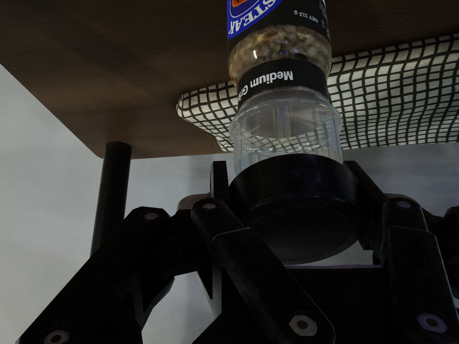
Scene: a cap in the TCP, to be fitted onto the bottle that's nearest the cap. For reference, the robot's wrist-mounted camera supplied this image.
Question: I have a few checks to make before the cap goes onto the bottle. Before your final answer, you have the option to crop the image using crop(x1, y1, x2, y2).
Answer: crop(210, 0, 450, 240)
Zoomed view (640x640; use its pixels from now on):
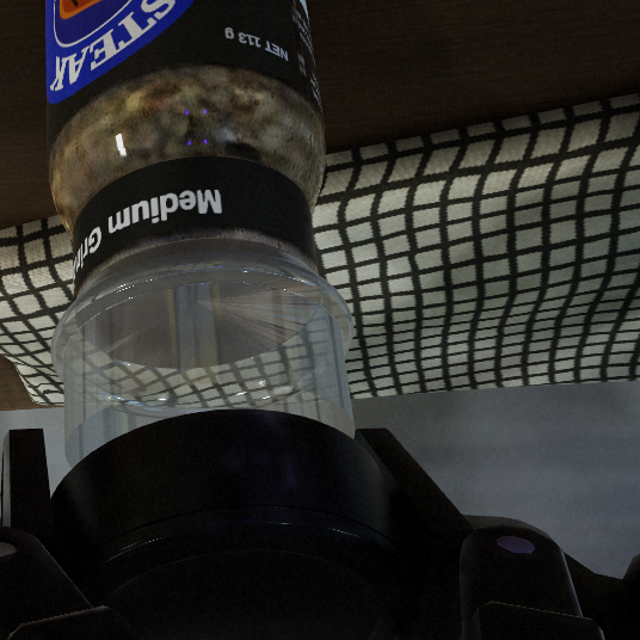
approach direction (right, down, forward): [-0.01, -0.92, 0.39]
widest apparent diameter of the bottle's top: 305 px
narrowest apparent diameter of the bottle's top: 145 px
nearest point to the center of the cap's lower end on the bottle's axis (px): (214, 534)
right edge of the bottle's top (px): (355, 343)

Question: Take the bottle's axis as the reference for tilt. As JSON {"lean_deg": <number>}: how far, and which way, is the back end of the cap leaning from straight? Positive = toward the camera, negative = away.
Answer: {"lean_deg": 16}
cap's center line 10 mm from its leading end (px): (220, 575)
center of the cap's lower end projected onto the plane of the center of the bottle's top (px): (197, 338)
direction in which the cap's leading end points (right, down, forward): [-0.03, -0.77, 0.64]

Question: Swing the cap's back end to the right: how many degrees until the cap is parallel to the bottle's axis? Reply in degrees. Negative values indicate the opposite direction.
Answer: -4

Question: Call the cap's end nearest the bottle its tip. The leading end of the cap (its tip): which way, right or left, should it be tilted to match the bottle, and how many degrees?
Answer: Right, 4°

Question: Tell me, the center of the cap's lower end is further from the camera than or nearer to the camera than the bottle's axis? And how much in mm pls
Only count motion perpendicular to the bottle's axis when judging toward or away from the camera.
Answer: 6.8 mm nearer

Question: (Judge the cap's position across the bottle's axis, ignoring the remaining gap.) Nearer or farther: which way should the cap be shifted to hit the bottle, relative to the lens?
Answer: Farther
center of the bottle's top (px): (200, 358)
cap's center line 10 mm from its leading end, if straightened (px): (217, 583)
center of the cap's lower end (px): (212, 520)
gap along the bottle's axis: 32.3 mm
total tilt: 16°
